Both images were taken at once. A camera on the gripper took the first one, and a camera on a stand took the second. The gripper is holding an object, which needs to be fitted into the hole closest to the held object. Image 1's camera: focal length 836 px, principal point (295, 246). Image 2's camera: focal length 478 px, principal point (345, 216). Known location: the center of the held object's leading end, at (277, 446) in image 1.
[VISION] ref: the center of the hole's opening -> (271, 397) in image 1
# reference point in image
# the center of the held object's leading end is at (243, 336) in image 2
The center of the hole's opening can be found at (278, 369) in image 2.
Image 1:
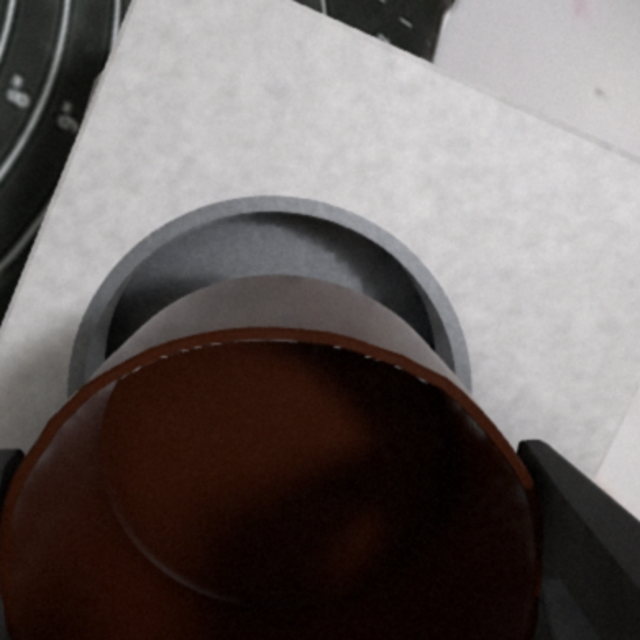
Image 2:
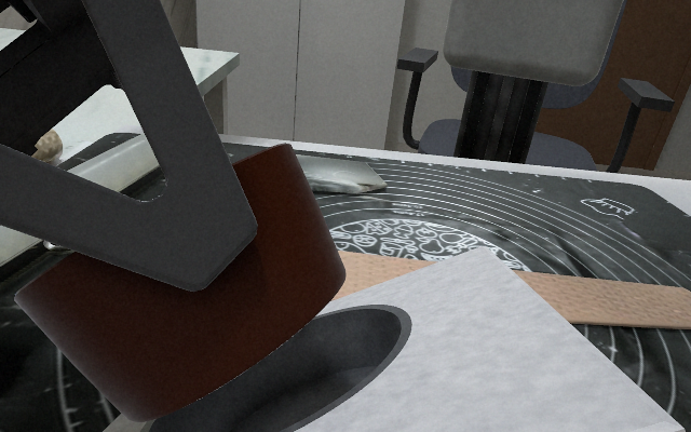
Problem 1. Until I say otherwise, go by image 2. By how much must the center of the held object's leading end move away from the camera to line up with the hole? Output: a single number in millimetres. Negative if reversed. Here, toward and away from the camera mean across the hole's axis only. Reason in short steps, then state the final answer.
Image 2: leading end at (243, 336), hole at (278, 369)
Image 1: leading end at (277, 446), hole at (271, 397)
Let g be the gap along the axis, d the offset away from image 2's camera, and s the offset to the right in image 2
s ≈ -4.2 mm
In image 2 it looks 10.0 mm out along the axis: 0.95 g + 0.31 d + 0.01 s = 10.0
In image 1 it looks 1.0 mm across the axis (right is positive): -1.0 d = 1.0
Solving: g = 10.9 mm, d = -1.0 mm
So: +1.0
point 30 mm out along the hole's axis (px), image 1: (270, 467)
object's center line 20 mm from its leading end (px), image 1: (274, 524)
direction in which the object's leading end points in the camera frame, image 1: [0.00, -0.27, 0.96]
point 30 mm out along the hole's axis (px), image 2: (228, 251)
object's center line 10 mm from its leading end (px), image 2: (220, 299)
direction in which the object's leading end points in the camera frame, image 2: [0.51, 0.85, 0.10]
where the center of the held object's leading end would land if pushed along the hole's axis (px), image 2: (261, 378)
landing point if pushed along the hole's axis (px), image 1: (276, 422)

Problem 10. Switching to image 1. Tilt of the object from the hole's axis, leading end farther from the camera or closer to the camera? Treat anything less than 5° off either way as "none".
closer

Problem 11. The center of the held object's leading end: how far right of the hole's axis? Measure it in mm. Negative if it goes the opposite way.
+0.9
